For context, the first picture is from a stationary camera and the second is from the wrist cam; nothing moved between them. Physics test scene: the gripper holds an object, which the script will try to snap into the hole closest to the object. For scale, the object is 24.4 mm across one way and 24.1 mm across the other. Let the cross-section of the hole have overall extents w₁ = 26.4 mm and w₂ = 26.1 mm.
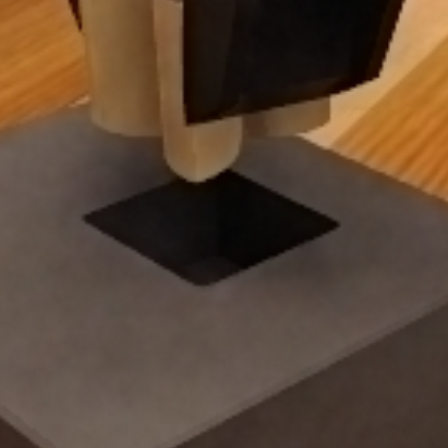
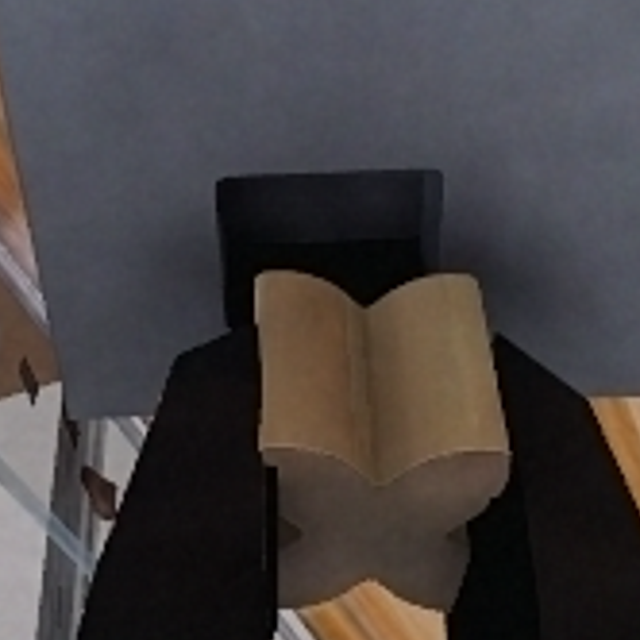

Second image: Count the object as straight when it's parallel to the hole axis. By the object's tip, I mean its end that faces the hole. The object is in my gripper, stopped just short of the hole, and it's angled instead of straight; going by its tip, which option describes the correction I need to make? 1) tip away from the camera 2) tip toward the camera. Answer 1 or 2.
2
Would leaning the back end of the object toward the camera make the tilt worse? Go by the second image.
Yes
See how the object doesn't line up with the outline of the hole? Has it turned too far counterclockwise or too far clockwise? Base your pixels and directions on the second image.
clockwise
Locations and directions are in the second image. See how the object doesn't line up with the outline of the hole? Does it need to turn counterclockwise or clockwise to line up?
counterclockwise
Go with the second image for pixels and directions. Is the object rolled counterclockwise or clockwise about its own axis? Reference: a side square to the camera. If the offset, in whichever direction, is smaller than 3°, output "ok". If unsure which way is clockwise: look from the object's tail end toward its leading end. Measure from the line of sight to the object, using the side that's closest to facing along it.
Clockwise
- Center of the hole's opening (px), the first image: (210, 221)
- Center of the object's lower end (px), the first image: (209, 121)
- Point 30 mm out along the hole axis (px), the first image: (211, 17)
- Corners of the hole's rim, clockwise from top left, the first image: (76, 217), (217, 163), (345, 225), (201, 289)
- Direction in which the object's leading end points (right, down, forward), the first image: [0.06, 0.90, 0.43]
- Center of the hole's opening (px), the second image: (329, 254)
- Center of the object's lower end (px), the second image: (360, 353)
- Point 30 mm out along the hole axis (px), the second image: (347, 463)
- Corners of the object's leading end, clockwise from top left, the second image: (255, 268), (480, 272), (456, 430), (251, 427)
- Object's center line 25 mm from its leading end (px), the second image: (374, 532)
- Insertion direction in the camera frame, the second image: [-0.03, -0.67, 0.74]
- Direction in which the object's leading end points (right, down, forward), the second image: [0.00, -0.59, 0.81]
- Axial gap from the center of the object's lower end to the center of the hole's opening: 14 mm
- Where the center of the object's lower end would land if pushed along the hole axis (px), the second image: (351, 266)
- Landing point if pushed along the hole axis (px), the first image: (209, 209)
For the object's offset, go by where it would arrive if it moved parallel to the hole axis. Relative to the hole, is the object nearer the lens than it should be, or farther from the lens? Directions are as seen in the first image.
Farther
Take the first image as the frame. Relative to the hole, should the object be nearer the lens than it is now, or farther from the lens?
Nearer
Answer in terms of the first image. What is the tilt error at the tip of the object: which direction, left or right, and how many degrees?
Right, 4°
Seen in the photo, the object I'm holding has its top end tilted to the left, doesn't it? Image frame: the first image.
Yes
